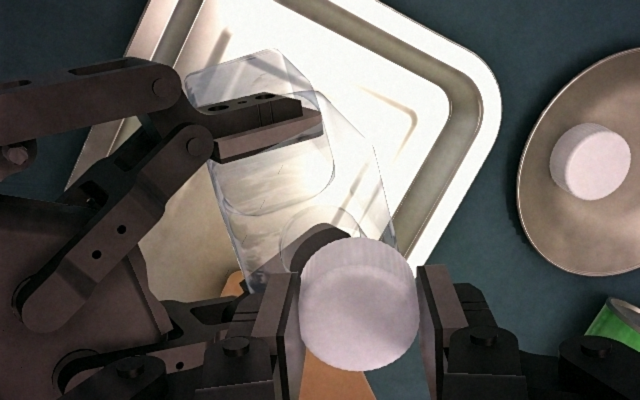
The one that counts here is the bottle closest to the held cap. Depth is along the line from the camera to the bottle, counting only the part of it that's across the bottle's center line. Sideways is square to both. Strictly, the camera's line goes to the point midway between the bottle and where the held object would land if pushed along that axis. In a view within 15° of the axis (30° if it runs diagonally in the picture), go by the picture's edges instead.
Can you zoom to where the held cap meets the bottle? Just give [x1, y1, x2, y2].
[230, 140, 460, 370]
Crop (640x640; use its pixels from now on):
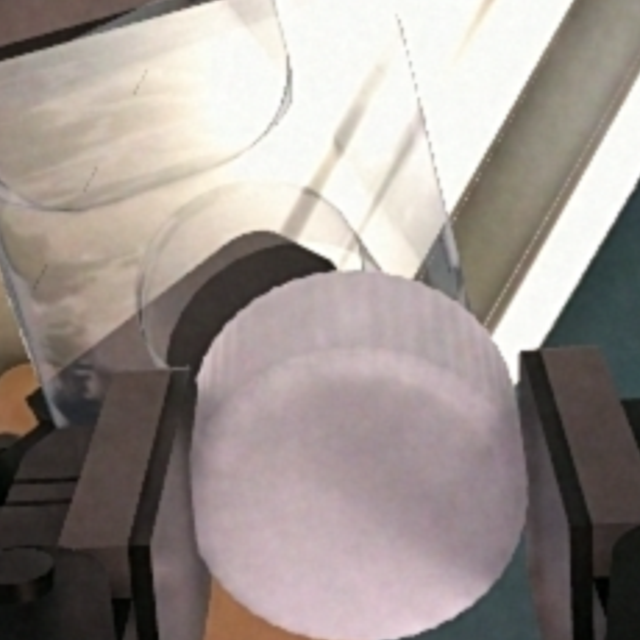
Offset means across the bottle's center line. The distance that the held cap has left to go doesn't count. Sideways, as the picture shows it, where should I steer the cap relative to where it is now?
Further left
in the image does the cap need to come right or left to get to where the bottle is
left
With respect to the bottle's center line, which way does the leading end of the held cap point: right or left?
Right
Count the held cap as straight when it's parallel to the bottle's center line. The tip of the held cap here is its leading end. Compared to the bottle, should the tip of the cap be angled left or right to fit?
Left.
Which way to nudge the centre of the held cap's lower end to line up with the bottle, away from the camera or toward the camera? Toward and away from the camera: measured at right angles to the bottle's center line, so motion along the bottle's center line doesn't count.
Toward
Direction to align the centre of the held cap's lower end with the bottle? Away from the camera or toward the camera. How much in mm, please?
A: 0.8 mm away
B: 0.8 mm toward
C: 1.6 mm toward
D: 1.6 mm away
C
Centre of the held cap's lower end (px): (353, 413)
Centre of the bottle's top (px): (249, 287)
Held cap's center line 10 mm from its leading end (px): (355, 472)
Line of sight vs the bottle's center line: 29 degrees
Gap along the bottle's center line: 27.0 mm
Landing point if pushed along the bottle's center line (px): (279, 285)
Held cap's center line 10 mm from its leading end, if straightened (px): (386, 470)
